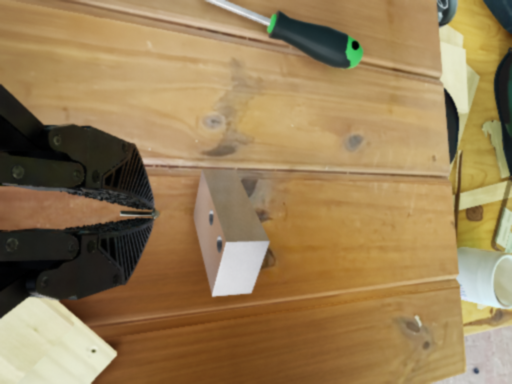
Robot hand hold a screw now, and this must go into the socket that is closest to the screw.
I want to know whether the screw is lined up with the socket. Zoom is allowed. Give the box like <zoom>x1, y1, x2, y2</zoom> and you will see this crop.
<zoom>90, 150, 240, 300</zoom>
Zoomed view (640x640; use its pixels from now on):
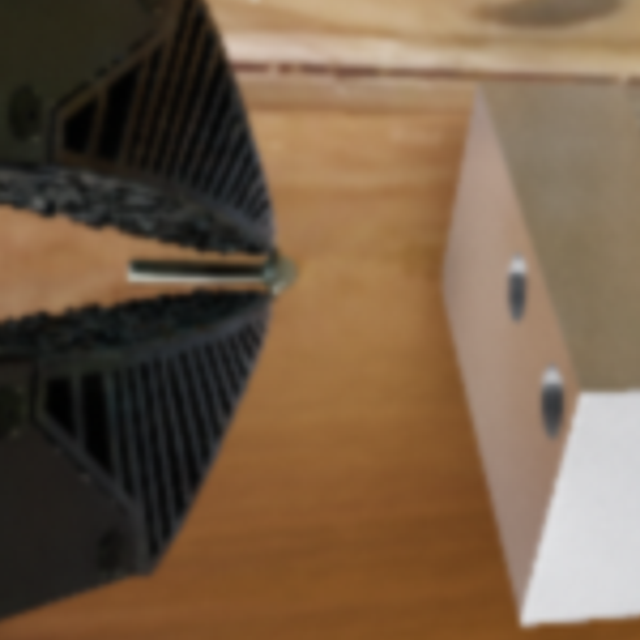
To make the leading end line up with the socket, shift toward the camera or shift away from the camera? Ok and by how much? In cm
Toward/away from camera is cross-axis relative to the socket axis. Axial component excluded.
Unclear from this view: probably between 0.10 cm toward and 1.00 cm away. A closer look or another angle would help.
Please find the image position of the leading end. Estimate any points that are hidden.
(297, 273)
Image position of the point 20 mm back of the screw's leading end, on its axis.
(150, 271)
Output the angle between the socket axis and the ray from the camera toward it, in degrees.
75°
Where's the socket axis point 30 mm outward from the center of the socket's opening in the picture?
(320, 285)
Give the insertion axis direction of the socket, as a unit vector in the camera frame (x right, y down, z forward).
[0.92, 0.04, 0.38]
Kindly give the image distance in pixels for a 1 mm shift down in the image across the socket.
6.4
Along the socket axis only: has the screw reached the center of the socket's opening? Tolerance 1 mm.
No
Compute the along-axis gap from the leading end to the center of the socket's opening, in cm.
3.37 cm
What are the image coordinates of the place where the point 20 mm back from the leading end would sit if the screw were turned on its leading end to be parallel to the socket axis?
(150, 271)
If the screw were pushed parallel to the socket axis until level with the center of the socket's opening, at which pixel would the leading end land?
(523, 276)
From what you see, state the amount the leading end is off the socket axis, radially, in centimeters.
0.38 cm
